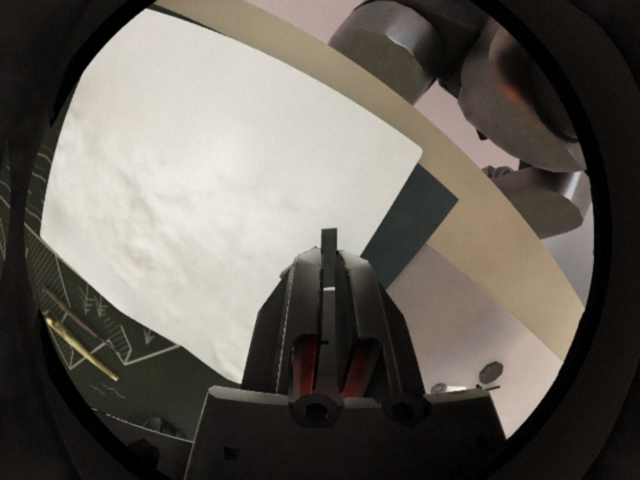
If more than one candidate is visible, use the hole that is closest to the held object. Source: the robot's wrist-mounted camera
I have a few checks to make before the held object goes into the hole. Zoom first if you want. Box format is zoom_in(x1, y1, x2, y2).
zoom_in(240, 190, 400, 350)
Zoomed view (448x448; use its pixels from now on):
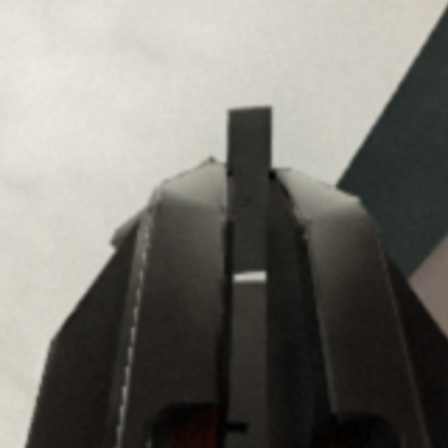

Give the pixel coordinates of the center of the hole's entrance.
(223, 426)

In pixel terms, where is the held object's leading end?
(247, 271)

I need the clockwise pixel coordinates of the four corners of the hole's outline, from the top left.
(198, 420), (248, 421), (248, 433), (197, 431)

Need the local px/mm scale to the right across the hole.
7.0

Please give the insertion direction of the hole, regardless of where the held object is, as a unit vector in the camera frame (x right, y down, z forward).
[-0.02, 0.95, 0.30]

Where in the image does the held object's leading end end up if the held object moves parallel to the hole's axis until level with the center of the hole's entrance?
(243, 389)

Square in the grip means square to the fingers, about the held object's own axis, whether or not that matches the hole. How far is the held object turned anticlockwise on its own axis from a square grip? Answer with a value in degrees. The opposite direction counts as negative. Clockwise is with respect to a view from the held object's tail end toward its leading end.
6

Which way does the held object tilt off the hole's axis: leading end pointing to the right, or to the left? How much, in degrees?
1° right

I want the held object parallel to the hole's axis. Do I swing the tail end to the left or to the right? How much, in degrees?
1° right

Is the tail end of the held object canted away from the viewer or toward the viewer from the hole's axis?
away

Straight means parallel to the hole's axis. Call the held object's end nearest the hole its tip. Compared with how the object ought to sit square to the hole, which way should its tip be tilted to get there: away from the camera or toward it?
Away from the camera

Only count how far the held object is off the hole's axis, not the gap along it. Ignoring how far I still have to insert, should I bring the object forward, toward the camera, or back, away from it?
I should bring it forward.

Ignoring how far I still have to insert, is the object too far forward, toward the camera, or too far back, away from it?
It's too far back.
